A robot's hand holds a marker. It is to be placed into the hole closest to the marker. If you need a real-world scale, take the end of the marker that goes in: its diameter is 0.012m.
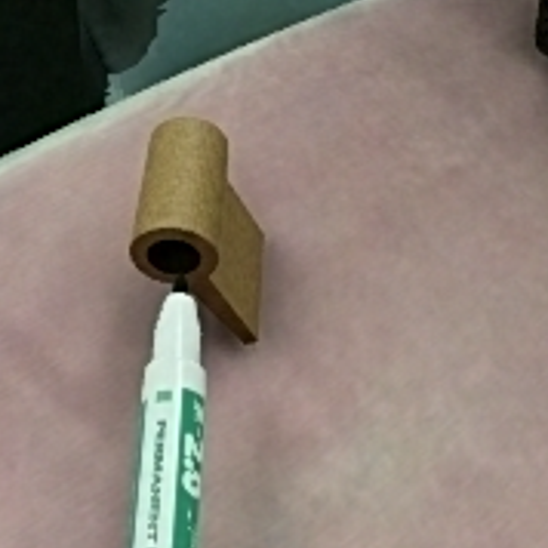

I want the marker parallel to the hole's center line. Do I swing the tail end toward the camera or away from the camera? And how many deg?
0 deg
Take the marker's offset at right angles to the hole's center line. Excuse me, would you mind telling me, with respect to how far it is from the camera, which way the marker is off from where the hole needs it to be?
Too near the camera
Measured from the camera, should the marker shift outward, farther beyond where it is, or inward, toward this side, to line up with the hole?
Outward
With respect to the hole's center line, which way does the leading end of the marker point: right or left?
Left
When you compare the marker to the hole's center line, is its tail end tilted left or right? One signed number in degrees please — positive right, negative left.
3
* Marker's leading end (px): (181, 274)
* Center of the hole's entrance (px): (173, 257)
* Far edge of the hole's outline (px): (171, 274)
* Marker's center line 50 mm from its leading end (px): (170, 439)
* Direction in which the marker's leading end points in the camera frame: [0.09, -0.81, 0.58]
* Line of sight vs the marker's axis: 53 deg
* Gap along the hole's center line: 10.4 mm
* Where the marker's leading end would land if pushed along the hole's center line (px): (185, 245)
